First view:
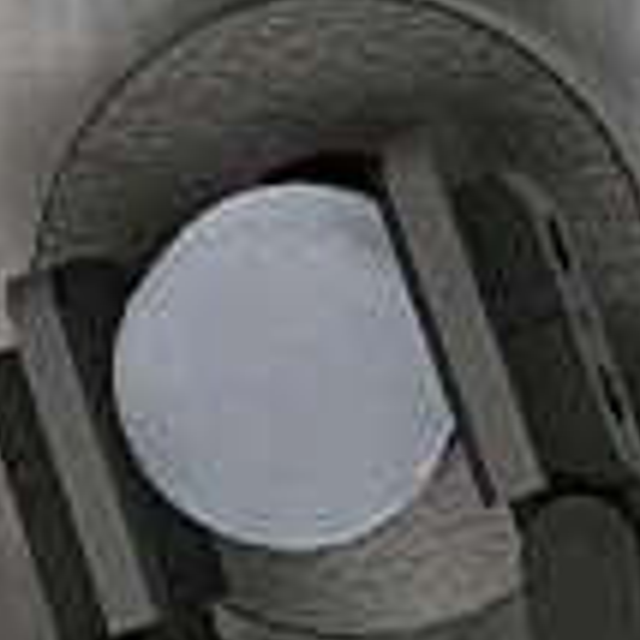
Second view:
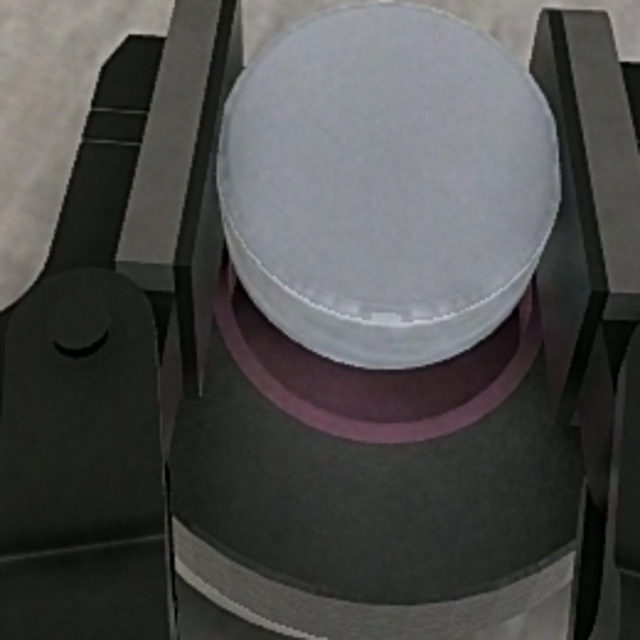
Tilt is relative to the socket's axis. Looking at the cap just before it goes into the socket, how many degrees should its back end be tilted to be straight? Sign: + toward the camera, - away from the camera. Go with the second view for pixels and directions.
-10°
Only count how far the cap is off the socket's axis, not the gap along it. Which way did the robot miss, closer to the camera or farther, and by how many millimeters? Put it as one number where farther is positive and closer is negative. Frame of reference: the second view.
-0.6 mm
